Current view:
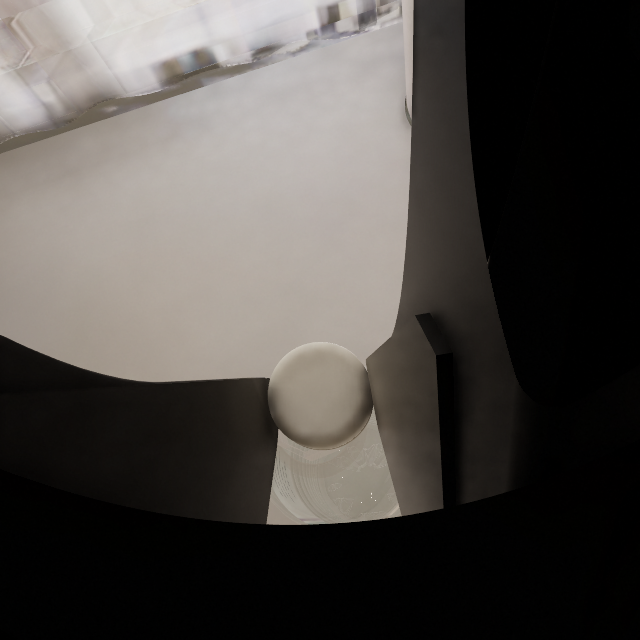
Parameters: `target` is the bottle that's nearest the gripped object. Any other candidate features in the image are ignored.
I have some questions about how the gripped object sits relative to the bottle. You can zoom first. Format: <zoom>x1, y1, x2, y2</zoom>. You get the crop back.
<zoom>220, 350, 400, 530</zoom>
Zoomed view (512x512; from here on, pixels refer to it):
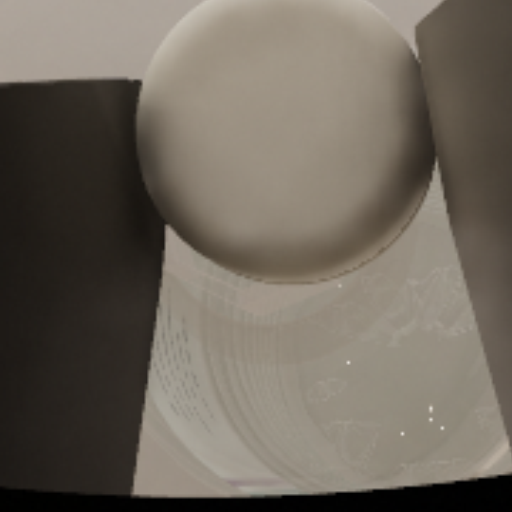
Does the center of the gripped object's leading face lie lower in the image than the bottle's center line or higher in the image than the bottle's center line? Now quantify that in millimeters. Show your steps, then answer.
Leading end at [294, 136], bottle at [247, 185]
Gap along the axis ≈ 3.1 mm
Pushed straight on, it lands at [300, 144]
Its miss has a component of 39.6 px toward the top of the picture
Scale that way ≈ 9.75 px/mm
Offset = 39.6 / 9.75 = 4.1 mm
Answer: higher, 4.1 mm
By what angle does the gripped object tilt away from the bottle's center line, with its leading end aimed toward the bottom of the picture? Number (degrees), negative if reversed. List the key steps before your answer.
Leading end at [294, 136]
10 mm back along its center line: [280, 121]
If it were straight, that would be at [273, 110]
The difference has a component of 10.5 px toward the bottom of the picture
At about 10.59 px/mm, that's 10.5 / 10.59 = 1.0 mm
Its rear end leans asin(1.0 / 10) = 6° that way, so its leading end points toward the top of the picture
Answer: -6
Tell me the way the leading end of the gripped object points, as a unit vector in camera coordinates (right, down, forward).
[0.13, 0.32, 0.94]
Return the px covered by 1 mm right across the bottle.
9.6
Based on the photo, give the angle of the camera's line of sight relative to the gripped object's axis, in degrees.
11 deg
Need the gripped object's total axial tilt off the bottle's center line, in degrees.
7 deg
